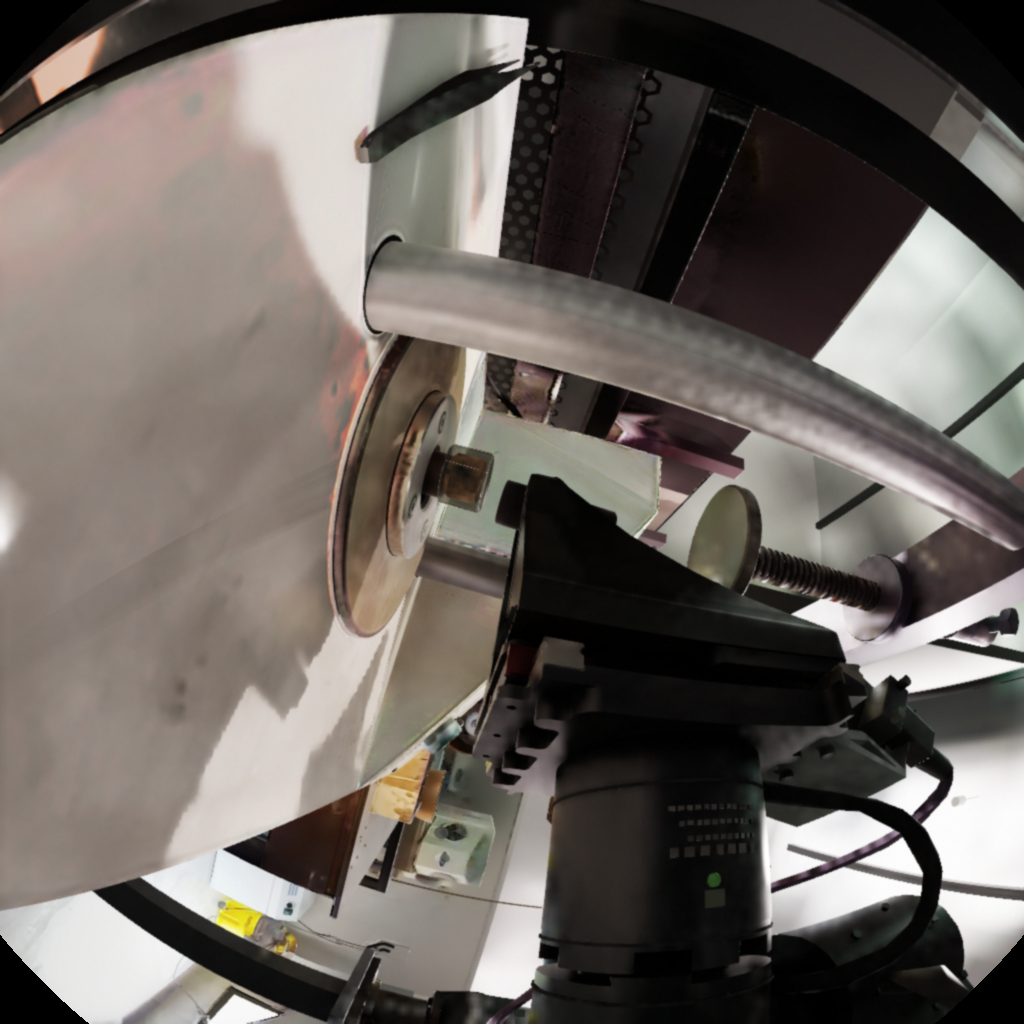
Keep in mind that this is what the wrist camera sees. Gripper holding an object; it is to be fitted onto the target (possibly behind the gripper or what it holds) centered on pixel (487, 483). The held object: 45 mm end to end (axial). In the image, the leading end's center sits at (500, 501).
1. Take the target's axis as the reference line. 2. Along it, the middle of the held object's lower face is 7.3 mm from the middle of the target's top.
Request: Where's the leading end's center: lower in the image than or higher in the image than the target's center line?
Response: Lower
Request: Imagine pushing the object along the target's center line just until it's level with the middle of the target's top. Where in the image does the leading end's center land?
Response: (483, 496)
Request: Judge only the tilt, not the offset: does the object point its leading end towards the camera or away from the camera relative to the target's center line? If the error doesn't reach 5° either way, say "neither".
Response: neither
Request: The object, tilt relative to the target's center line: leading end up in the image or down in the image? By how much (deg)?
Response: Up, 2°
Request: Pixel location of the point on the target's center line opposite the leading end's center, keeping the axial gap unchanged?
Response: (504, 488)
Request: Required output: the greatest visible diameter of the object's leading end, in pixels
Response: 45 px
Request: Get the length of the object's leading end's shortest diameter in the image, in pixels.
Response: 3 px
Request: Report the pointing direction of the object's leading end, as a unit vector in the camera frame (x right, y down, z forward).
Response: [-0.96, -0.29, 0.04]
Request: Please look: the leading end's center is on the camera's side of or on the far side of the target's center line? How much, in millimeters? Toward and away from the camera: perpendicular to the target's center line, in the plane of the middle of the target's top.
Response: Unclear from this view: probably between 9.0 mm to the camera's side and 11.0 mm to the far side. I'd look again from closer, or from another side.
